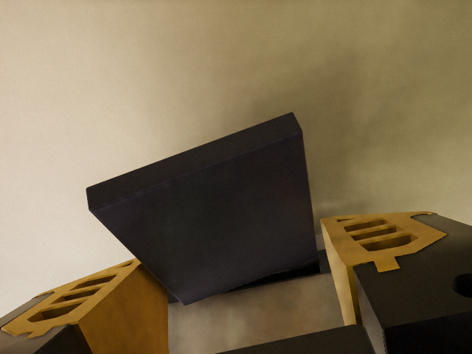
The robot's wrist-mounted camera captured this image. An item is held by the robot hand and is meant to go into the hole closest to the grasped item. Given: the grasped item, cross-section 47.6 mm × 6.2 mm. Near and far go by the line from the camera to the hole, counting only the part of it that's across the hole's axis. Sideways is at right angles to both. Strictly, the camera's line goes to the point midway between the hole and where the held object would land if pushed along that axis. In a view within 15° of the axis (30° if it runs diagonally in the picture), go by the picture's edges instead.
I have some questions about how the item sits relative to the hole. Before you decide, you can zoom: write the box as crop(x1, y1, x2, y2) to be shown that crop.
crop(120, 74, 400, 354)
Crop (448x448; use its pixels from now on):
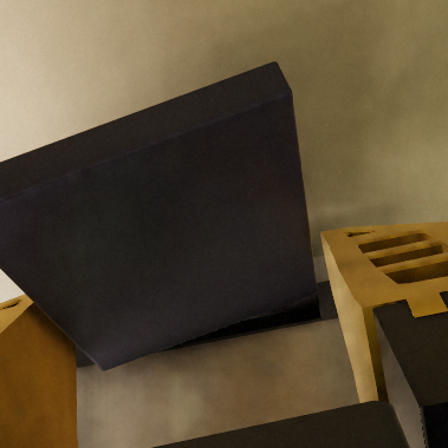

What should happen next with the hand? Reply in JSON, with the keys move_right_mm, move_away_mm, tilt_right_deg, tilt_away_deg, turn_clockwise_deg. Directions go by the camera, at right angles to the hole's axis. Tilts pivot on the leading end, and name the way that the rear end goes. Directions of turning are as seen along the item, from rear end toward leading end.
{"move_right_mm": -0.4, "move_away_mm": 0.4, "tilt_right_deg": -1, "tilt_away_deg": 0, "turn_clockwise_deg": 10}

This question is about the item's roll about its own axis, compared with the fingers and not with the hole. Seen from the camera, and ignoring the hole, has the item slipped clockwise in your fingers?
No

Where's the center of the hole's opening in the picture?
(206, 323)

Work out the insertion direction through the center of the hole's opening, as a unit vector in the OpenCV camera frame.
[0.20, 0.50, 0.84]

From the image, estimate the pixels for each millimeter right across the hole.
4.7

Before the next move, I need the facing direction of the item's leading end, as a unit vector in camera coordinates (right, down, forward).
[0.19, 0.51, 0.84]

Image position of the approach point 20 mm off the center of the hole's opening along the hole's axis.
(187, 289)

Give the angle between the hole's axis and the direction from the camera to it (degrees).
21

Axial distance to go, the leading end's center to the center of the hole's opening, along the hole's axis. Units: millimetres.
3 mm

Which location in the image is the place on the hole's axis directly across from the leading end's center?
(203, 319)

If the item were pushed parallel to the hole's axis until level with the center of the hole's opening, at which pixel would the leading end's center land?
(208, 324)

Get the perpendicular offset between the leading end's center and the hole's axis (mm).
1
